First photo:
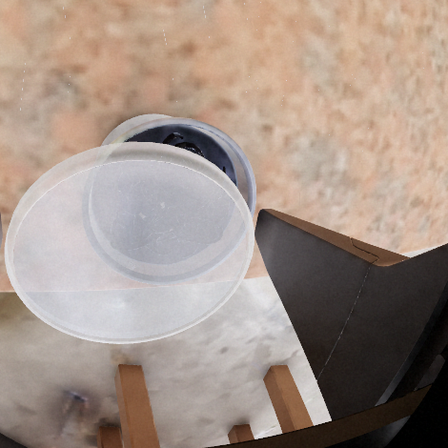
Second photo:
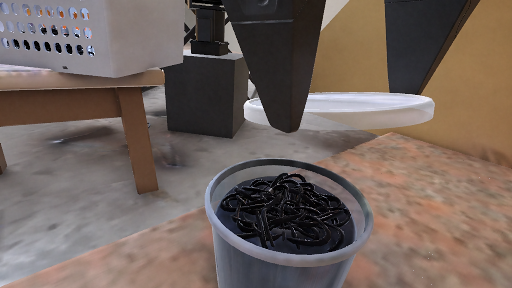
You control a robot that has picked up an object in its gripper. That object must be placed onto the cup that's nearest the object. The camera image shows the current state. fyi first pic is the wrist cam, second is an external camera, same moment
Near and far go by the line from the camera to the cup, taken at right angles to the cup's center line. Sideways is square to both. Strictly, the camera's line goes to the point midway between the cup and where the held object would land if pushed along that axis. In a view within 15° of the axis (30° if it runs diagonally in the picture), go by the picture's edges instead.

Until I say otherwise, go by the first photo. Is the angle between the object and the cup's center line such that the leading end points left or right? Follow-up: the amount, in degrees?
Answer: 4.3 degrees right

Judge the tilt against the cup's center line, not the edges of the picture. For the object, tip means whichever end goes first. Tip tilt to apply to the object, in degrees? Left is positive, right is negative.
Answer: +4.3°

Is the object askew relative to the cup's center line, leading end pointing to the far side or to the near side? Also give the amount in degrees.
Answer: 9.8 degrees to the near side

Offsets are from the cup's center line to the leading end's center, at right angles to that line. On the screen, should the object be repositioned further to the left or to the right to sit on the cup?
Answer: It should be repositioned further to the right.
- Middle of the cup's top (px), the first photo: (173, 209)
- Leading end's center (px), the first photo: (131, 256)
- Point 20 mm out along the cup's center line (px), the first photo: (184, 229)
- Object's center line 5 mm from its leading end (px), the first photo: (132, 266)
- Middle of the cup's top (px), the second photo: (287, 193)
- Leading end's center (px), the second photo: (329, 112)
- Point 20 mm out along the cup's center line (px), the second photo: (292, 157)
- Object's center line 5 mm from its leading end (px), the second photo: (330, 101)
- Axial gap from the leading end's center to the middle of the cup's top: 38.1 mm
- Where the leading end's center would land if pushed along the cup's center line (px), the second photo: (316, 180)
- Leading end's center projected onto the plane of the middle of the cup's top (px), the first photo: (121, 211)

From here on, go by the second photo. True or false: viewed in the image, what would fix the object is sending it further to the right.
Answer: False

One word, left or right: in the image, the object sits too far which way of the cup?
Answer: right
